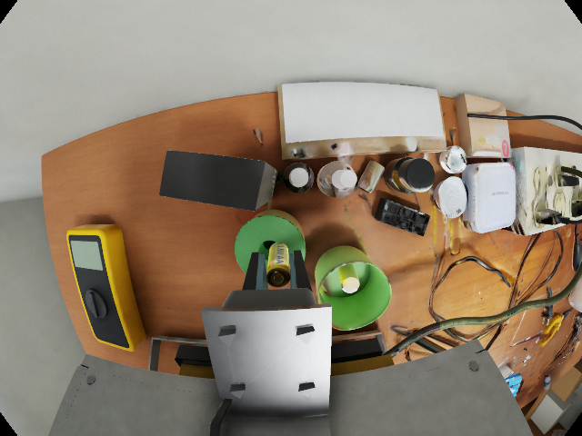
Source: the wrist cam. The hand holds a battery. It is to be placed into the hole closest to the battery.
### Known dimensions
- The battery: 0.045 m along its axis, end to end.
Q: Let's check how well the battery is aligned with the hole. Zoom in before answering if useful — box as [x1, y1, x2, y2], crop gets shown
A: [220, 190, 320, 290]
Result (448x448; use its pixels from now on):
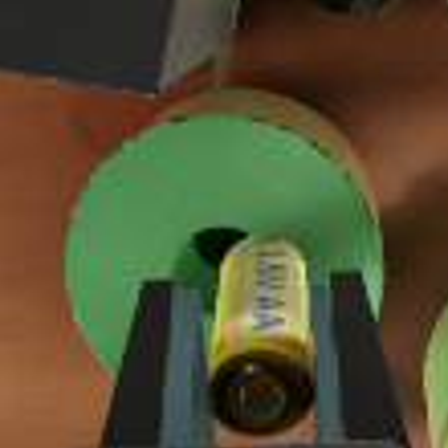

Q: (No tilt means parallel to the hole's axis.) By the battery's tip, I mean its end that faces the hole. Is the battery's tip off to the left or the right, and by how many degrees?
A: The left, 5°

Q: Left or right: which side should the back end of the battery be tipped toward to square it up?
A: Left

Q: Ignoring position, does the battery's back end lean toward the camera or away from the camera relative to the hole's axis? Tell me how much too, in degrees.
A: Away, 4 degrees

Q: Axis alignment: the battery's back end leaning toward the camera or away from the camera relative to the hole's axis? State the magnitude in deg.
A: Away, 4 degrees

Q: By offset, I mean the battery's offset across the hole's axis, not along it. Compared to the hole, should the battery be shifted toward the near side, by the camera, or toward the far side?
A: Toward the far side, 3.7 mm.

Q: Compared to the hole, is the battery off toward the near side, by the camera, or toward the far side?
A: Toward the near side, 3.7 mm.
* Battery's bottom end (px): (263, 273)
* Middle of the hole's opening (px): (221, 274)
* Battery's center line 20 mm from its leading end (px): (262, 321)
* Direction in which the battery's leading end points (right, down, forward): [-0.04, -0.24, 0.97]
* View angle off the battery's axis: 21 degrees
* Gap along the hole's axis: 3.8 mm
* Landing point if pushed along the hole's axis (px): (264, 266)
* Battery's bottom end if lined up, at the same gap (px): (219, 280)
